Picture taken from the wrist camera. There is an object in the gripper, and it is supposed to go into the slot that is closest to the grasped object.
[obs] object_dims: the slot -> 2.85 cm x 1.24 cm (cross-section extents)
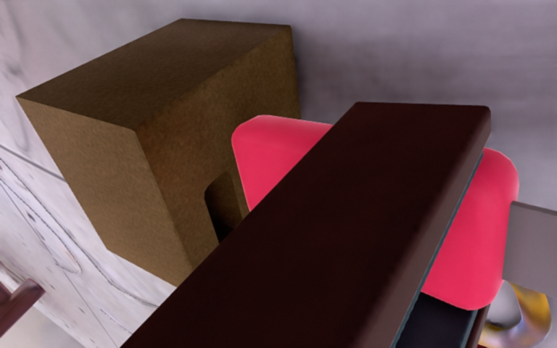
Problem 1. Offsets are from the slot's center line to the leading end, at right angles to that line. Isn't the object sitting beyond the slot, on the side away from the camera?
No

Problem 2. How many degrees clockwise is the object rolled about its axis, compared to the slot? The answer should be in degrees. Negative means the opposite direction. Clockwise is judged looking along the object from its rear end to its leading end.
6

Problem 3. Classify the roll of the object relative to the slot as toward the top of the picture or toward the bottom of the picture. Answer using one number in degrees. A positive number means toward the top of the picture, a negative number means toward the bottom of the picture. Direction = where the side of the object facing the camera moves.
6

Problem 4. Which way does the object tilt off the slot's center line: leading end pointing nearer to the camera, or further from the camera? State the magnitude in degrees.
13 degrees further

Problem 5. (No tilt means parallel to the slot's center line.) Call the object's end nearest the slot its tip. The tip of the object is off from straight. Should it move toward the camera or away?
toward
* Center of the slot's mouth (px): [226, 214]
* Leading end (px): [251, 167]
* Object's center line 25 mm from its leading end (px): [331, 190]
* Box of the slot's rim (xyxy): [201, 166, 245, 257]
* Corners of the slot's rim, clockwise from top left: [201, 191], [228, 166], [245, 232], [223, 257]
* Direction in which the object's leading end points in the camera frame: [-0.71, -0.21, 0.67]
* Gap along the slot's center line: 16.5 mm
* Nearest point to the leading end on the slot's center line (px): [269, 230]
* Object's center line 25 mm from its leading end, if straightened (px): [343, 193]
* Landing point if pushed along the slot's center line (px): [203, 153]
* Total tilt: 13 degrees
